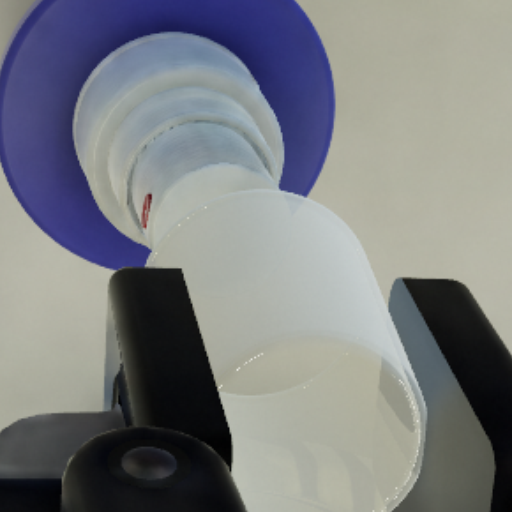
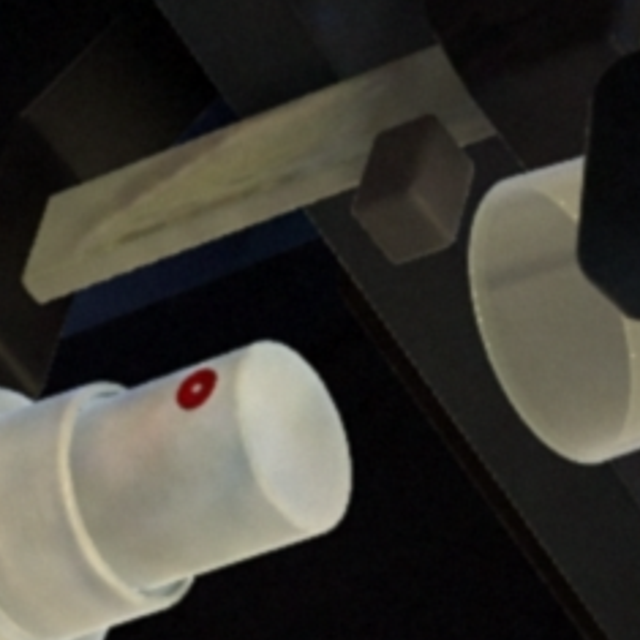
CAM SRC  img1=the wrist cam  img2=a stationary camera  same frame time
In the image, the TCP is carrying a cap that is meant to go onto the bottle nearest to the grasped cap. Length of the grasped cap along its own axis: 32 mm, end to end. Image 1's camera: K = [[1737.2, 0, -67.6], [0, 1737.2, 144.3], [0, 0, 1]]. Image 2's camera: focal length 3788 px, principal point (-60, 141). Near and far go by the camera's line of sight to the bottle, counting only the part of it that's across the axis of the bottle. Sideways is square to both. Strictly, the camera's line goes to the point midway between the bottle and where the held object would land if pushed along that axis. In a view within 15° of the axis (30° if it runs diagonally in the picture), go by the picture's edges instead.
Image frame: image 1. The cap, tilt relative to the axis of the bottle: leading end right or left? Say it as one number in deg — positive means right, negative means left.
2
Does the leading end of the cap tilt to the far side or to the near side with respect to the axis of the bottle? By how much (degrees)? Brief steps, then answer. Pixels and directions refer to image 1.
Leading end at (254, 297)
30 mm back along its center line: (305, 436)
If it were straight, that would be at (313, 422)
The difference has a component of 10.2 px to the far side
At about 10.15 px/mm, that's 10.2 / 10.15 = 1.0 mm
Its back end leans asin(1.0 / 30) = 2° that way, so its leading end points to the near side
Answer: 2 deg to the near side
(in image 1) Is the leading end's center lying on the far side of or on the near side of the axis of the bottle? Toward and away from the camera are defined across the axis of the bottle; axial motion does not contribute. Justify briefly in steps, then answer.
Image 1: leading end at (254, 297), bottle at (221, 233)
Image 2: leading end at (553, 320), bottle at (298, 434)
Let g be the gap along the axis, d the offset away from image 1's camera, and s the offset to the right in image 1
s ≈ 0.4 mm
In image 1 it looks 7.5 mm out along the axis: 0.37 g + 0.93 d = 7.5
In image 2 it looks 22.9 mm out along the axis: 0.86 g - 0.14 d + 0.48 s = 22.9
Solving: g = 26.0 mm, d = -2.3 mm
Answer: Near side
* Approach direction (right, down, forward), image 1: [0.00, -0.29, 0.96]
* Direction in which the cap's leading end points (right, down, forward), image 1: [0.02, -0.33, 0.94]
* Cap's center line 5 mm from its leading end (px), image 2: (604, 303)
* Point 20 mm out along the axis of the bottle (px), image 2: (495, 366)
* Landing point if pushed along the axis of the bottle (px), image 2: (295, 411)
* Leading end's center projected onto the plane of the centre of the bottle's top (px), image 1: (217, 216)
